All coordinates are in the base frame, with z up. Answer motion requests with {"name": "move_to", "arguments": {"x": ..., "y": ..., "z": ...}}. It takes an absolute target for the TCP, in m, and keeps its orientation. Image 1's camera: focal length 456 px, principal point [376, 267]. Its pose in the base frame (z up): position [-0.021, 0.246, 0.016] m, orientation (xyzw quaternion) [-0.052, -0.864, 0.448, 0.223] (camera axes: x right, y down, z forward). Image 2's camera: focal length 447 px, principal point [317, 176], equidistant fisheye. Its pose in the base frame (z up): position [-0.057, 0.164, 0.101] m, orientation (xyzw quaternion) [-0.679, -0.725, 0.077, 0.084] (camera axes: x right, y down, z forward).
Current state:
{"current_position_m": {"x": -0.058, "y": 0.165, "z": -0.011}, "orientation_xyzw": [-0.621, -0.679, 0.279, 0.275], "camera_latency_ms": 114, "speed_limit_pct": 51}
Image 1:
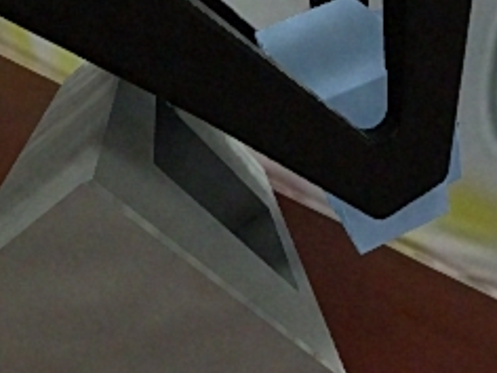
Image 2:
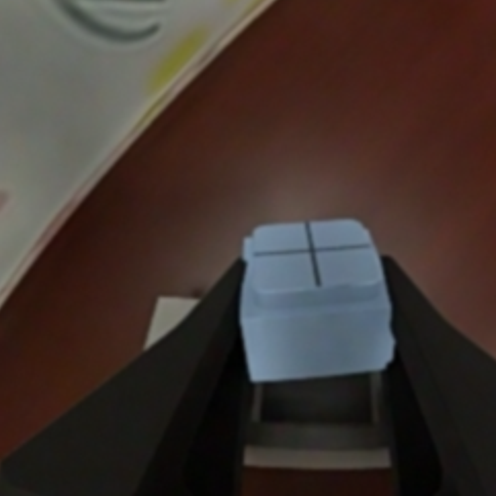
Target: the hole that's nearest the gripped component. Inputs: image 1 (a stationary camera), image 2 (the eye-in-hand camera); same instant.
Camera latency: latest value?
114 ms
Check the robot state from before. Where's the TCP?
{"x": -0.058, "y": 0.165, "z": -0.011}
